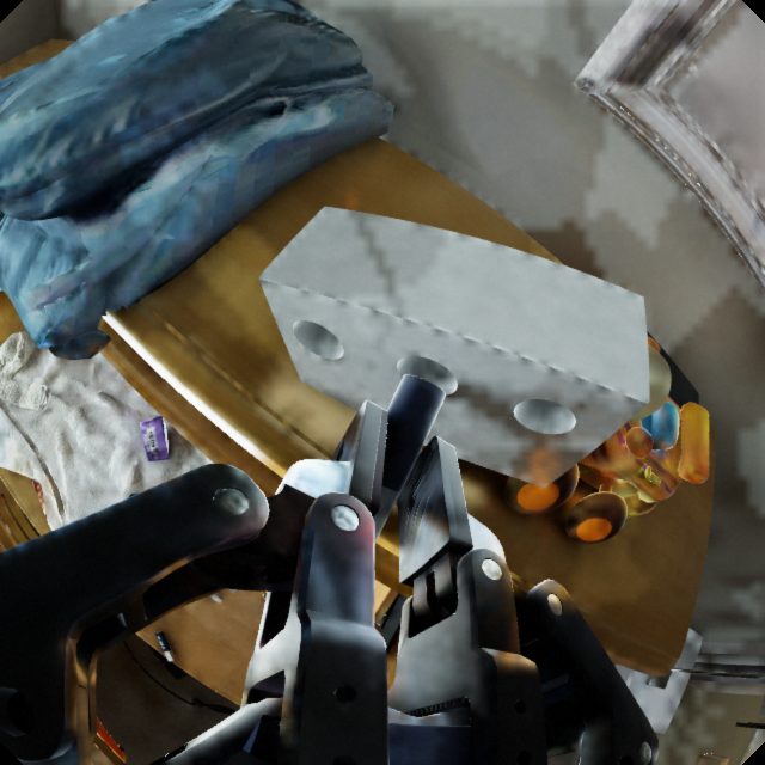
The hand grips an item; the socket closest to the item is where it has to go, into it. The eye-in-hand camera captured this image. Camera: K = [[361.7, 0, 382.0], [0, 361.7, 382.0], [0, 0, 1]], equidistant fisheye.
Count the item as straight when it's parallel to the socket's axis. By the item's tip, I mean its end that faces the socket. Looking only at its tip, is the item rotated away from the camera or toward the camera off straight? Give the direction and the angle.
Toward the camera, 19°
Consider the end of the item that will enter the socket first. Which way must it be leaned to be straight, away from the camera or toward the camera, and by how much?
Away from the camera, 19°
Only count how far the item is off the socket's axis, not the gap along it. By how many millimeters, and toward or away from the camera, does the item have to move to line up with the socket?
2.3 mm away from the camera.
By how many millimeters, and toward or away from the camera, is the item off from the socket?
2.3 mm toward the camera.
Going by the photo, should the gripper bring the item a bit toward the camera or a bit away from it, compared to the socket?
A bit away from the camera, 2.3 mm.
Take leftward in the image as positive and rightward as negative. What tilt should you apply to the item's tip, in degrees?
2°
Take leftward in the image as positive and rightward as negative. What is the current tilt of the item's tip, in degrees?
-2°
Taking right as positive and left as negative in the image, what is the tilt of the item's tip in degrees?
2°
